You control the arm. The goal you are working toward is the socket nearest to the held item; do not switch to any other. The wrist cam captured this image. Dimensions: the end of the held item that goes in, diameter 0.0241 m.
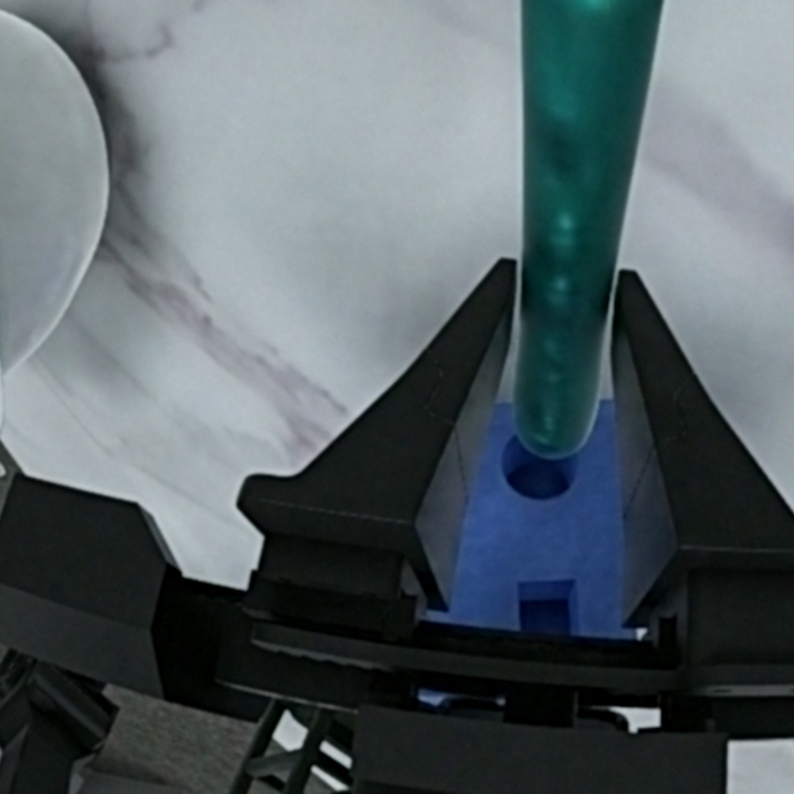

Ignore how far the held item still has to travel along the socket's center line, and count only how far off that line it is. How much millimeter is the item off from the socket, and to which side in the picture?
2.7 mm to the right
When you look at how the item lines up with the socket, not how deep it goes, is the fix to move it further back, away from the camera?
Yes
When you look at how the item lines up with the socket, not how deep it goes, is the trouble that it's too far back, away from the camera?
No
